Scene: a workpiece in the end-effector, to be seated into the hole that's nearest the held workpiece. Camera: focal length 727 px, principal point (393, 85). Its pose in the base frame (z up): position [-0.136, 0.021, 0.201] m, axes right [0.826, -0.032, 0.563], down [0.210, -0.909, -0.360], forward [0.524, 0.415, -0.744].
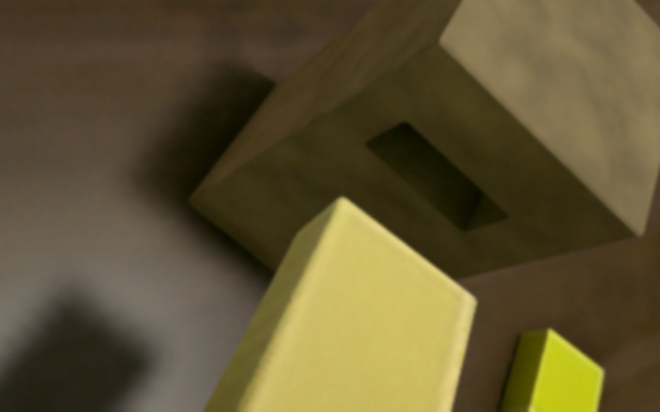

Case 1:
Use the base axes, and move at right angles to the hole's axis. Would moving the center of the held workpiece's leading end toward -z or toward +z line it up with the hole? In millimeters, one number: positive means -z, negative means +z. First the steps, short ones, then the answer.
Move to the right ≈ 1.1 mm, along [0.77, -0.48, 0.42]
Move further from the camera ≈ 12.0 mm, along [0.36, -0.22, -0.91]
z: 1.1 × 0.42 + 12.0 × -0.91 = -10.5 mm
=> 10.5

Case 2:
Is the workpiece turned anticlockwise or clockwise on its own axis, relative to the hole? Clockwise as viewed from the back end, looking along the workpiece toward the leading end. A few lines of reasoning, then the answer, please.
Across its leading end, its midline runs from (319, 212) to (452, 313)
Matched to the hole, that would run from (323, 208) to (447, 316)
So it's rolled about 5° anticlockwise
=> anticlockwise

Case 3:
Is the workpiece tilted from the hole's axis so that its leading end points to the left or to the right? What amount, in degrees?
left, 5°

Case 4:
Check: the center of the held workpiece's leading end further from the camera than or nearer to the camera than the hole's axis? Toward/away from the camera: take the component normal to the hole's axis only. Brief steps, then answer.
Leading end at (387, 264), hole at (436, 180)
Gap along the axis ≈ 27.8 mm
Pushed straight in, it lands at (446, 146)
Its miss has a component of 35.0 px nearer to the camera
Scale that way ≈ 2.92 px/mm
Offset = 35.0 / 2.92 = 12.0 mm
=> nearer

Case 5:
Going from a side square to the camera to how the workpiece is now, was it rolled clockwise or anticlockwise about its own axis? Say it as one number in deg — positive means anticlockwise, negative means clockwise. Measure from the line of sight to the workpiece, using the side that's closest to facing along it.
-24

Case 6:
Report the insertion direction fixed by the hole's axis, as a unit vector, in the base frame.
[0.53, 0.85, 0.00]

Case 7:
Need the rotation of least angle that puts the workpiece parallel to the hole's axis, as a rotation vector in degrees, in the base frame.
[11, -7, 0]

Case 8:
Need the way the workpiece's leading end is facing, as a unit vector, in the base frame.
[0.52, 0.82, -0.22]

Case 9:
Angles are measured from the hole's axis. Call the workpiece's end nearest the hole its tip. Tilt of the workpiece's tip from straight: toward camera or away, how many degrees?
Away, 12°

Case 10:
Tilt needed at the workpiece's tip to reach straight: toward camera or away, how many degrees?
Toward, 12°

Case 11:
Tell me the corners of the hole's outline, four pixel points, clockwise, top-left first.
(362, 143), (405, 120), (511, 217), (463, 232)

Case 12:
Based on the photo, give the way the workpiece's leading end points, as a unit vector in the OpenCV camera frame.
[0.28, -0.56, 0.78]

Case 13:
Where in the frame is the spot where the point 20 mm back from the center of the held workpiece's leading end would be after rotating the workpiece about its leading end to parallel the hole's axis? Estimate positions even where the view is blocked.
(332, 372)

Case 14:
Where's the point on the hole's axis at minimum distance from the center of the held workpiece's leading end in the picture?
(379, 294)
